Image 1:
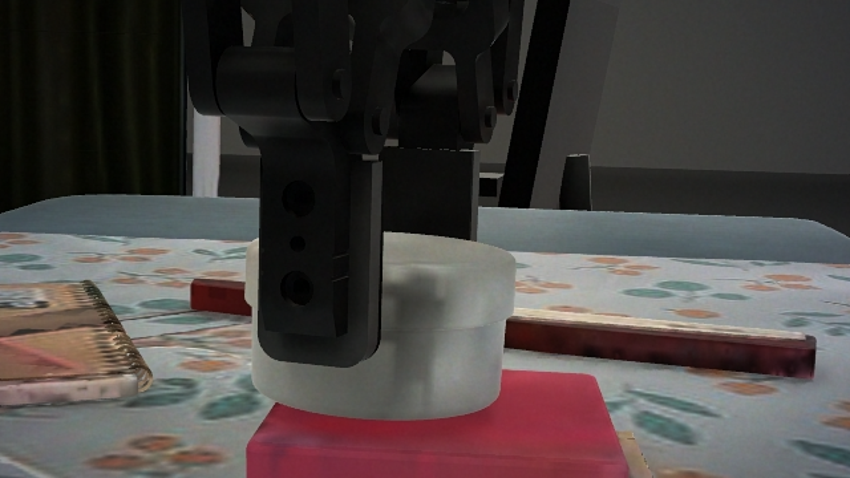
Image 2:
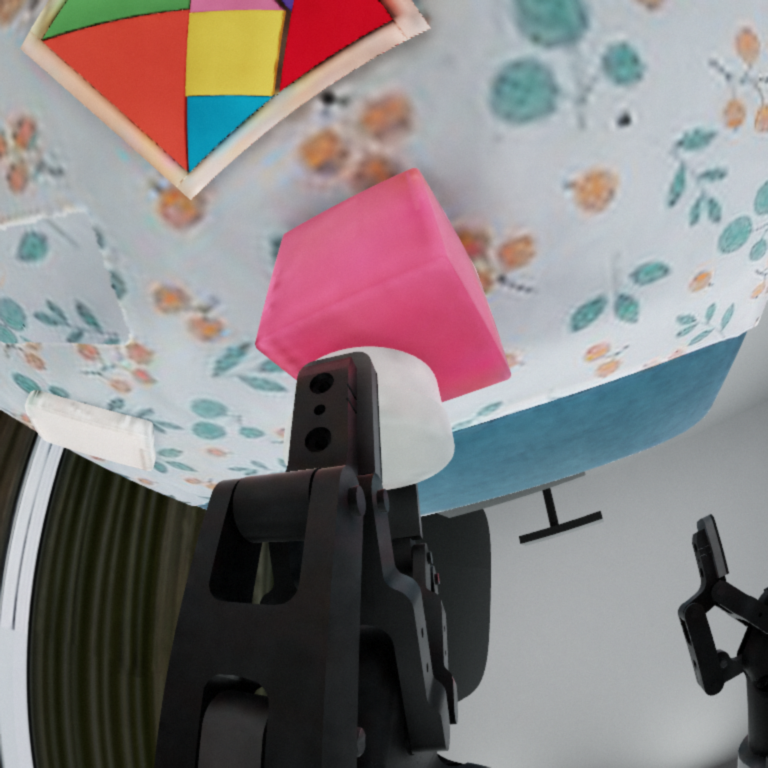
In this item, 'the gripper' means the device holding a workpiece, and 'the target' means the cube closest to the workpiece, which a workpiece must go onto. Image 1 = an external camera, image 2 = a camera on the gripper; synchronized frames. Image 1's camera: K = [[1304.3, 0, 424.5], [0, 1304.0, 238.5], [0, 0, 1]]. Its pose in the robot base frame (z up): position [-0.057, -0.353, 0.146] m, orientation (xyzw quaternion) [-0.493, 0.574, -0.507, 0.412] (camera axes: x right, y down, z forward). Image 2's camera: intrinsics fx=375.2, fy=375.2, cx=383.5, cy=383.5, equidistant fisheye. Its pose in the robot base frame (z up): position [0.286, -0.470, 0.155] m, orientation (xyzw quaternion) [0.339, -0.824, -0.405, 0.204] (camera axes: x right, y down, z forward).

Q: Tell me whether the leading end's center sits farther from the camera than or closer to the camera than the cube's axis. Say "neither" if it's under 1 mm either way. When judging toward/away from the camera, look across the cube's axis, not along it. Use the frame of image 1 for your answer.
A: Closer

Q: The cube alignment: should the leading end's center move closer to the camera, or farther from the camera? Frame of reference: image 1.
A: Farther

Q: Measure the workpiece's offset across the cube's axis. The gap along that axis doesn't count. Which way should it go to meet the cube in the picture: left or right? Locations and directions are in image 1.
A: Right

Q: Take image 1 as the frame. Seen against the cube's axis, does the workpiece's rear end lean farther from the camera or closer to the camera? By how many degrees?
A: 1 degree farther
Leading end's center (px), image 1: [375, 389]
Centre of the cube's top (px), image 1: [444, 403]
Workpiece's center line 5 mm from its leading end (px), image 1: [376, 366]
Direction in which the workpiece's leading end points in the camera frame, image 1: [-0.05, 0.99, 0.13]
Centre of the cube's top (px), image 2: [394, 363]
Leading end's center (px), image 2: [366, 390]
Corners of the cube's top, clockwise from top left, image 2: [251, 346], [455, 250], [512, 379], [358, 431]
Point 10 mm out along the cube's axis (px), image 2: [396, 386]
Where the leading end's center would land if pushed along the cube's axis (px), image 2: [366, 383]
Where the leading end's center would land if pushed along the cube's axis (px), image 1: [375, 405]

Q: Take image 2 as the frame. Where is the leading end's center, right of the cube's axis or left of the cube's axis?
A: Left
